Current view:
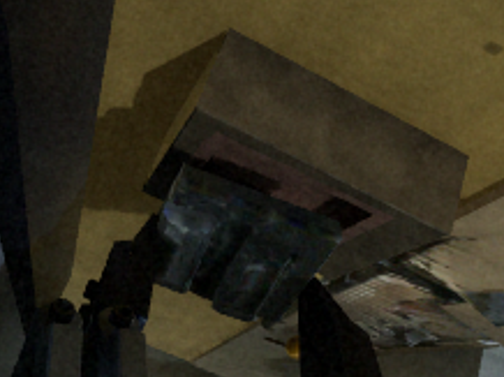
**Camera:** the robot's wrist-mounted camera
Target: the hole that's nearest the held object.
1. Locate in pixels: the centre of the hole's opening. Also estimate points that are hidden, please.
[274, 199]
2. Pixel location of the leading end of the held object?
[234, 236]
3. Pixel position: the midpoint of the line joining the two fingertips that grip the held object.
[230, 248]
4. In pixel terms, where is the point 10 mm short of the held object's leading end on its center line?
[233, 257]
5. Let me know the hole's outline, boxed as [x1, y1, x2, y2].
[191, 146, 368, 245]
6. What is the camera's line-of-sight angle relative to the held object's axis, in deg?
40
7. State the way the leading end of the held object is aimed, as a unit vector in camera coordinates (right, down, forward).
[0.05, -0.63, 0.78]
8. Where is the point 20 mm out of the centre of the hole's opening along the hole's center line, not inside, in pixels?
[257, 250]
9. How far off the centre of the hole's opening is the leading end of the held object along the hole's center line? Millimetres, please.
20.5 mm
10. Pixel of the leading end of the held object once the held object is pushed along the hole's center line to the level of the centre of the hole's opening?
[253, 183]
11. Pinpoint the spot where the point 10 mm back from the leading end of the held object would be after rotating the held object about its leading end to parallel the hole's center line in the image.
[224, 263]
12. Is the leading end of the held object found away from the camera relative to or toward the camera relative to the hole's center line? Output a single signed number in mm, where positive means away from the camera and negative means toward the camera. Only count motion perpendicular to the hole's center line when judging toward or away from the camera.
-6.3
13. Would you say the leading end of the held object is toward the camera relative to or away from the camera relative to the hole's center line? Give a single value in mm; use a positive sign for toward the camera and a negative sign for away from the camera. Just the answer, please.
6.3
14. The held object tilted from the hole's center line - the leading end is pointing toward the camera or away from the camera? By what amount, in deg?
30 deg away
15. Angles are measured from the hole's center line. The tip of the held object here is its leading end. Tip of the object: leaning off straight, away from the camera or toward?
Away
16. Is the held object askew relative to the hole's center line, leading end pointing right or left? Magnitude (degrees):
11 deg left
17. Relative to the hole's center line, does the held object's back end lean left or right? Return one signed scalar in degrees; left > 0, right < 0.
-11
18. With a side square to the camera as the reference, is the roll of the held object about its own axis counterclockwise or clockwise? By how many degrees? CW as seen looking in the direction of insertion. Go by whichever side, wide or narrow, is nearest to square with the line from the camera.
22 deg clockwise
